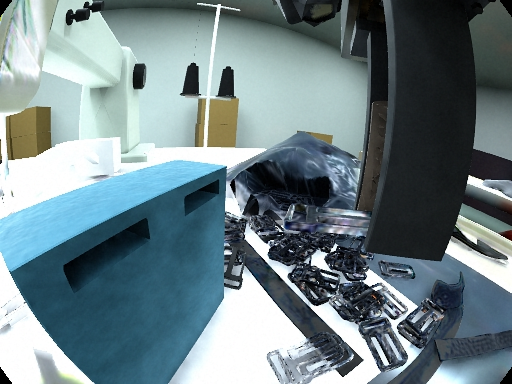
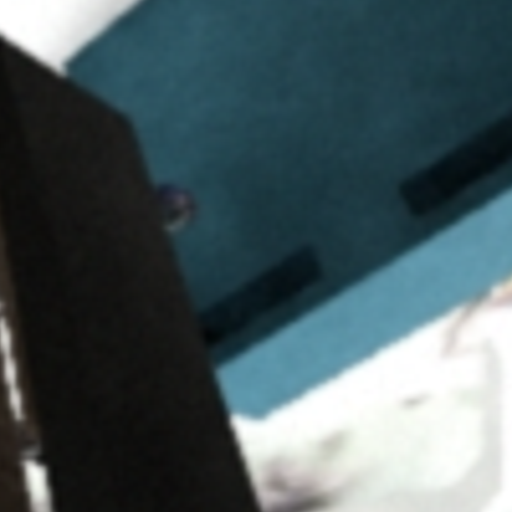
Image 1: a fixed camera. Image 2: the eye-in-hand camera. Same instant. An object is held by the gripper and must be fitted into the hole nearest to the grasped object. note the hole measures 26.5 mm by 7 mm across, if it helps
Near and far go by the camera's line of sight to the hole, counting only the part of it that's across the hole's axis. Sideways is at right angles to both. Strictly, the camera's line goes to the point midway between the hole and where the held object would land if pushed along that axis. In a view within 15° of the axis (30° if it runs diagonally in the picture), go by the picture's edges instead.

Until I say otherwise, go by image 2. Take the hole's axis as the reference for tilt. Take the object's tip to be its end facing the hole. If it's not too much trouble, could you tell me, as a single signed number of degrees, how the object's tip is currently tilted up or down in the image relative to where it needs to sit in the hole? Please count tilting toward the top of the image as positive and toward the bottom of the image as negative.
+3°

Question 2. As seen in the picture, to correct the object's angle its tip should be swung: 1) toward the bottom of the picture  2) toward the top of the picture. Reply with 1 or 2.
1

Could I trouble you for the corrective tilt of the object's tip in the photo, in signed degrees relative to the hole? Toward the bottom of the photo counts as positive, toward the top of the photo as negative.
+3°

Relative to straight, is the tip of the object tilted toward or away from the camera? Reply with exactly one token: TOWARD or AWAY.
AWAY

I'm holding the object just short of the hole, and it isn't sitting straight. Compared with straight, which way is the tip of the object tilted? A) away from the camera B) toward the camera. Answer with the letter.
A

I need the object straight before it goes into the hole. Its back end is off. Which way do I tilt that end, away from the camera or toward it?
Away from the camera.

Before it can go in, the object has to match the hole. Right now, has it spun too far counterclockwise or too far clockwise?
clockwise

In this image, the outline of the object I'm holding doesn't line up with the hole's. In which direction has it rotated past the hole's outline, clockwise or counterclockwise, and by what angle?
Clockwise, 4°.

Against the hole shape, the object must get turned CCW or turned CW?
CCW

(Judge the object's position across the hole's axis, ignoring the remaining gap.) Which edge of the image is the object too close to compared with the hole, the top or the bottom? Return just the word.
top

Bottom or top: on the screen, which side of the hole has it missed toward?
top

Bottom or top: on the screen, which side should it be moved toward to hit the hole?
bottom
